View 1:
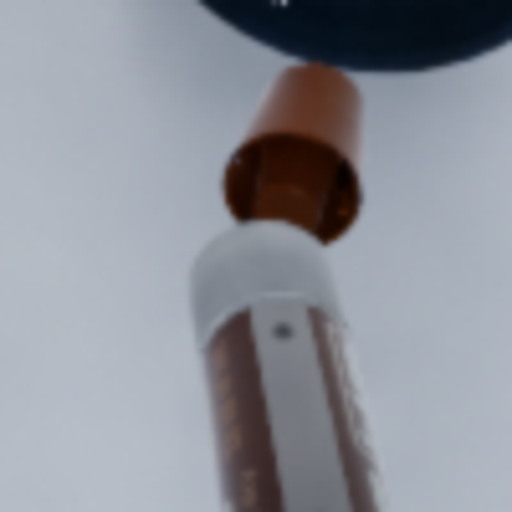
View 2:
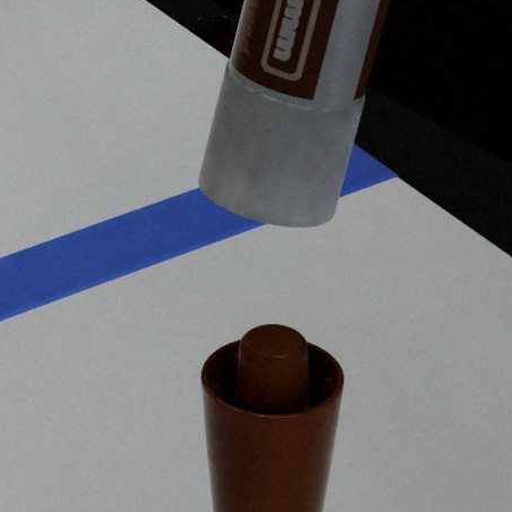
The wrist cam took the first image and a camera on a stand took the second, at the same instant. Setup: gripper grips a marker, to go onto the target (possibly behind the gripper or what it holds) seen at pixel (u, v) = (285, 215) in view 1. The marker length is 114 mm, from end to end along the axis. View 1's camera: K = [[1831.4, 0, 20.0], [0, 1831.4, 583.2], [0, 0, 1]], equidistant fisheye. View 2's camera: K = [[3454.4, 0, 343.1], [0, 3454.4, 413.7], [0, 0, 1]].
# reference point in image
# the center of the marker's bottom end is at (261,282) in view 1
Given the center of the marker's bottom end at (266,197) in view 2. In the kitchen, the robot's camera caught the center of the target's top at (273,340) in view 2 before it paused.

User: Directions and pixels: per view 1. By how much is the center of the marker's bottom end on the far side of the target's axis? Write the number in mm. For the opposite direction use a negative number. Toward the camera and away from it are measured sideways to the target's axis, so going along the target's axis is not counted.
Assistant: -3

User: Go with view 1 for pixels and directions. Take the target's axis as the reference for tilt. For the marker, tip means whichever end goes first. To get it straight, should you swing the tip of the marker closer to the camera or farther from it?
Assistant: closer

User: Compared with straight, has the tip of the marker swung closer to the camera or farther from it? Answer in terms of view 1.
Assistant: farther

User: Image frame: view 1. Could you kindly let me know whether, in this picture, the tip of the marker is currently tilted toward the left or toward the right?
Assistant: The tip is tilted toward the left.

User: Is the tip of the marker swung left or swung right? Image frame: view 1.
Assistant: It's swung left.
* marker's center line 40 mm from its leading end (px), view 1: (302,494)
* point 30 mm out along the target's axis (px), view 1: (247,352)
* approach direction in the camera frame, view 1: [0.26, -0.69, 0.68]
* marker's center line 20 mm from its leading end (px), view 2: (303,52)
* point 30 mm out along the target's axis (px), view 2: (280,141)
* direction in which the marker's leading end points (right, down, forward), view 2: [-0.24, 0.88, 0.41]
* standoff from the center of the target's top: 20 mm
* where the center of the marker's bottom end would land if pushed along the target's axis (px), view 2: (262,328)
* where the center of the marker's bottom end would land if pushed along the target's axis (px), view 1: (286,195)

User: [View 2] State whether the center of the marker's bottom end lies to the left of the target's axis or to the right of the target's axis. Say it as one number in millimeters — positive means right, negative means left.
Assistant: -2

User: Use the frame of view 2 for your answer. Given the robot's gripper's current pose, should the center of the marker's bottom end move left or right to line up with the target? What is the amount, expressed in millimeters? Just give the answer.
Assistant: right, 2 mm
